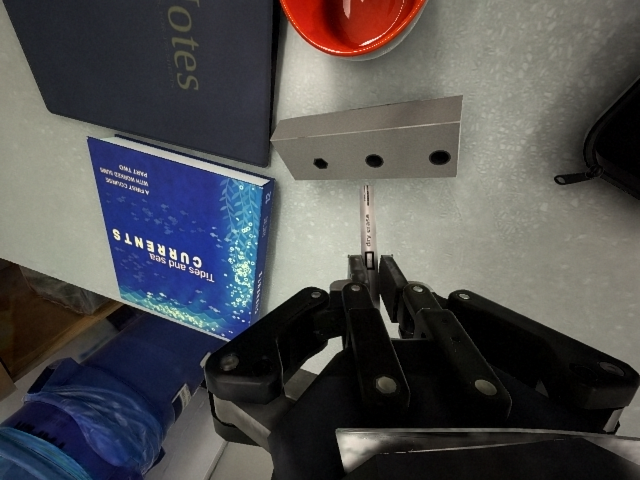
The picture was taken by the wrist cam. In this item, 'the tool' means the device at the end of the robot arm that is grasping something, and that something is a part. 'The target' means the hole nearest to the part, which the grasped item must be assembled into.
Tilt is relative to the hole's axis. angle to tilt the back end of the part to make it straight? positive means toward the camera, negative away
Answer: +5°

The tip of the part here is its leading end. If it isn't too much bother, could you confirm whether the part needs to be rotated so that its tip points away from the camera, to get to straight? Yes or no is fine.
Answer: Yes

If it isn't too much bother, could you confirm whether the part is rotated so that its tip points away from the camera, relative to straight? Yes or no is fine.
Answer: No

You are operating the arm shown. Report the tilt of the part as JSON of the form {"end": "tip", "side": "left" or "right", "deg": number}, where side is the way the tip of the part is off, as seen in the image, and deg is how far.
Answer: {"end": "tip", "side": "left", "deg": 15}

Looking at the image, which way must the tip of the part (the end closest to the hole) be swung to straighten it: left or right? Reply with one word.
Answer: right

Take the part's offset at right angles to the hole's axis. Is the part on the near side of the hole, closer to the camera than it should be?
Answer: No

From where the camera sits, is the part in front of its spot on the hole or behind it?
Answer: behind
